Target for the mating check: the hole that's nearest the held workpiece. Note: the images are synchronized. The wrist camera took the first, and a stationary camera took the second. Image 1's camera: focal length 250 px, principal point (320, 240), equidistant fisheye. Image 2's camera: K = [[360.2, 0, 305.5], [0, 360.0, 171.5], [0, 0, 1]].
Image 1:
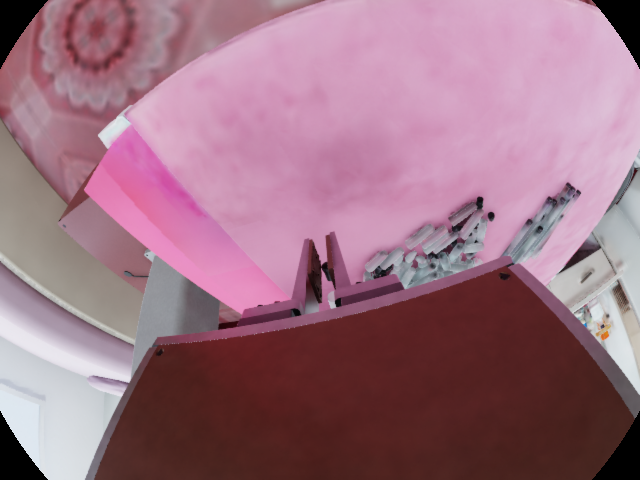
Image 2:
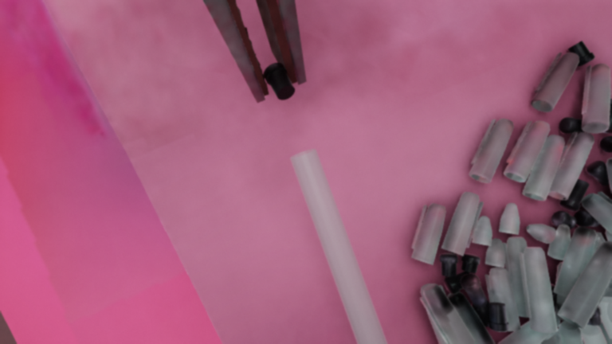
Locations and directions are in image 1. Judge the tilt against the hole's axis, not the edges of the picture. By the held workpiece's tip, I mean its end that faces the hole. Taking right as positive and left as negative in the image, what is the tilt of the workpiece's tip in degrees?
4°

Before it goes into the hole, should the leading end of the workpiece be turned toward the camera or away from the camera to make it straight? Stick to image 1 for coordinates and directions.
away

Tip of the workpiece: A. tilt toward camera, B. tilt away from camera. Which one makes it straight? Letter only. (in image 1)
B

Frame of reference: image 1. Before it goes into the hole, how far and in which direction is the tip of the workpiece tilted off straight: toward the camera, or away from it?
22° toward the camera

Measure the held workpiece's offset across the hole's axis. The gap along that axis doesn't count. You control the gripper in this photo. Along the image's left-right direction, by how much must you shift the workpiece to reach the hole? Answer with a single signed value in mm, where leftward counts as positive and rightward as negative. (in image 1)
+2 mm

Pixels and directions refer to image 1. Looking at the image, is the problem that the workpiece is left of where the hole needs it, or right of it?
It's right of it.

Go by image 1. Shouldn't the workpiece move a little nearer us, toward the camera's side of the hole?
Yes

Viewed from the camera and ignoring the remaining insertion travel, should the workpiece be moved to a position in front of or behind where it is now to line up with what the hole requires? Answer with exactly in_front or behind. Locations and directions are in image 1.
in_front
